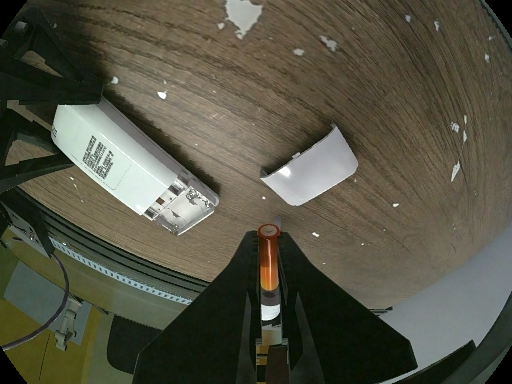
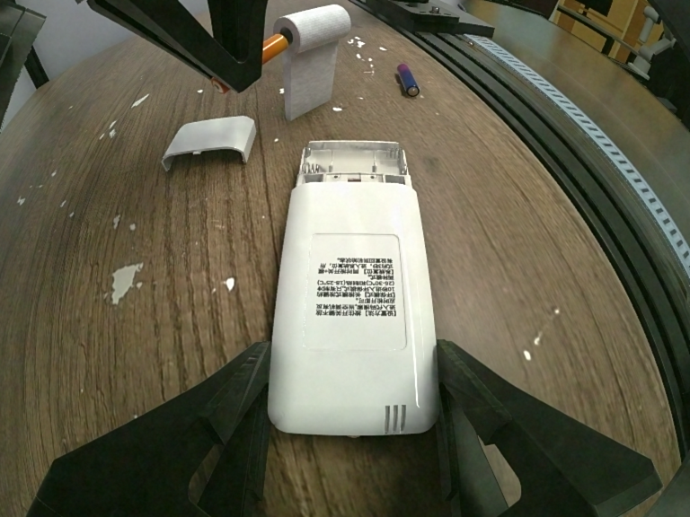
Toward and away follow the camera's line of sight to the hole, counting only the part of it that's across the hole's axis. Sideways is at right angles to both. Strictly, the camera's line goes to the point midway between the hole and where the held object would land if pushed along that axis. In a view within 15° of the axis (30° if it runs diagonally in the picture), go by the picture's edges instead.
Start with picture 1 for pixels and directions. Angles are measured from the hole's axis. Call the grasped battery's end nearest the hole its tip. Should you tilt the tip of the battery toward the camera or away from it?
away
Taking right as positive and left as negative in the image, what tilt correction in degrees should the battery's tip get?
-6°
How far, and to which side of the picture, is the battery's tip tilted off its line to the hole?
6° to the right
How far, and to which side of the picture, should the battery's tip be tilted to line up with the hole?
6° to the left
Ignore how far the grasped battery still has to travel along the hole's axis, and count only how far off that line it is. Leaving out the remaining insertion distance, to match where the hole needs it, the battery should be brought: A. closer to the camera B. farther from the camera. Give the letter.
A
